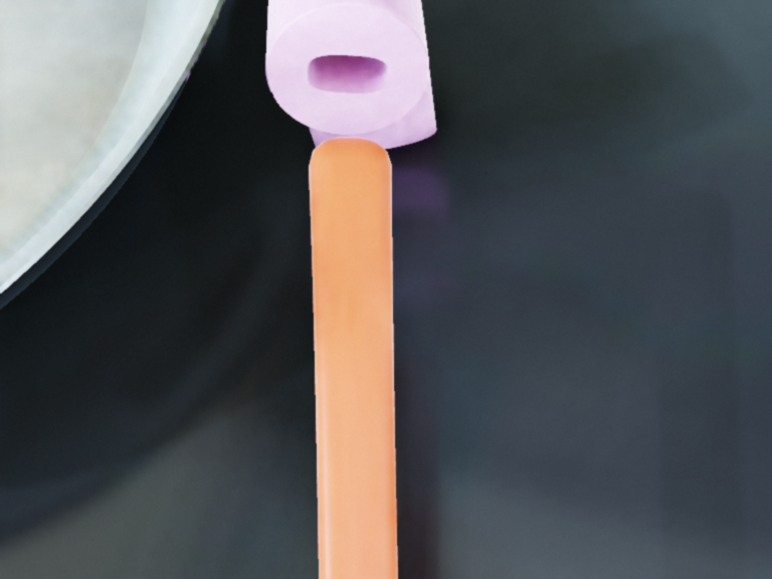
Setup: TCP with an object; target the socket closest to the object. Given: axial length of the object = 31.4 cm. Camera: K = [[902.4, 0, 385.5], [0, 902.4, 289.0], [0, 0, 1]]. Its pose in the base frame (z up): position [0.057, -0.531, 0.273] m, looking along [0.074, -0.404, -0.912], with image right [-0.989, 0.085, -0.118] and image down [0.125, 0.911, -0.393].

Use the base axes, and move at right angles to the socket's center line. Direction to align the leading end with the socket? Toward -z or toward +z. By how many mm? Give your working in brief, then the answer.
Move to the right ≈ 0.3 mm, along [-0.99, 0.03, -0.13]
Move further from the camera ≈ -0.1 mm, along [0.13, 0.24, -0.96]
z: 0.3 × -0.13 + -0.1 × -0.96 = 0.1 mm
Answer: +z, 0.1 mm
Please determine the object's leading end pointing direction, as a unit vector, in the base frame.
[-0.07, -0.99, 0.10]
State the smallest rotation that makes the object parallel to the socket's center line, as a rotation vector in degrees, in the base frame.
[20, -1, 4]
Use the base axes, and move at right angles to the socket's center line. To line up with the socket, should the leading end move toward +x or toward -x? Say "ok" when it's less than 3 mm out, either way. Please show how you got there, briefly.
Move to the right ≈ 0.3 mm, along [-0.99, 0.03, -0.13]
Move further from the camera ≈ -0.1 mm, along [0.13, 0.24, -0.96]
x: 0.3 × -0.99 + -0.1 × 0.13 = -0.3 mm
Answer: ok
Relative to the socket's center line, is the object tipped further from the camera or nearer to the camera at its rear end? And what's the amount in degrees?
further, 20°
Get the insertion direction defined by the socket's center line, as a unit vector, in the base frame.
[0.00, -0.97, -0.24]
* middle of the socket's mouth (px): [348, 74]
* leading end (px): [349, 141]
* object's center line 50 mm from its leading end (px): [354, 385]
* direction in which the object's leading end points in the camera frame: [-0.03, -0.95, 0.30]
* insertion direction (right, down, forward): [-0.05, -0.79, 0.61]
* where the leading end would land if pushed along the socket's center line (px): [346, 75]
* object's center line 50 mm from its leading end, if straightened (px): [358, 347]
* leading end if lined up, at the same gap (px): [350, 140]
